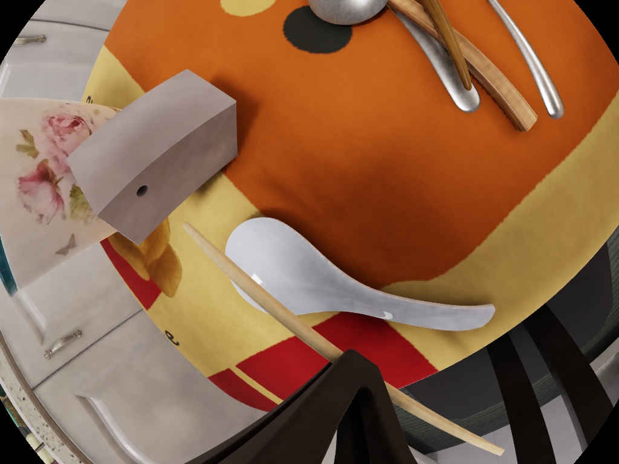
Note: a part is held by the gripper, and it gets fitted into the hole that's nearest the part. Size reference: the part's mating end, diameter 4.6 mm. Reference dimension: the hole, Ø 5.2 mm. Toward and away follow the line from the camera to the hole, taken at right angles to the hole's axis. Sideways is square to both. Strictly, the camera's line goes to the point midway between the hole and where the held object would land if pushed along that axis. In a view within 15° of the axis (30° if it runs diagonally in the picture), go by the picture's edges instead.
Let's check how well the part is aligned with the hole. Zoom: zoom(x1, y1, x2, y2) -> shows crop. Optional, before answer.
zoom(100, 140, 230, 270)
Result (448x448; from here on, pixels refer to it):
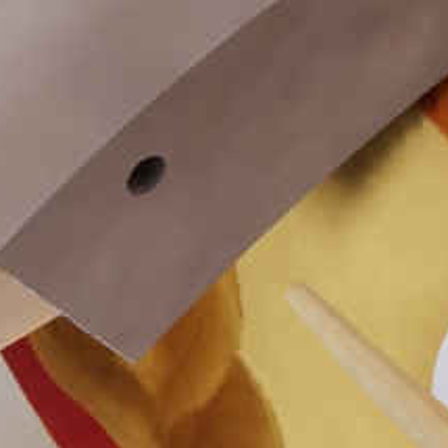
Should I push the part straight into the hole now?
Not yet. Move the part 3.7 mm down in the image and 2.4 mm toward the camera. Then guide it straight in.
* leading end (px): (292, 288)
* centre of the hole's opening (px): (146, 175)
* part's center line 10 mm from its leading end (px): (356, 354)
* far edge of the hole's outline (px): (155, 186)
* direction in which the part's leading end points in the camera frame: [-0.76, -0.65, 0.04]
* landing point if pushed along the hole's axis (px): (179, 162)
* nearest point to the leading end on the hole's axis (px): (260, 307)
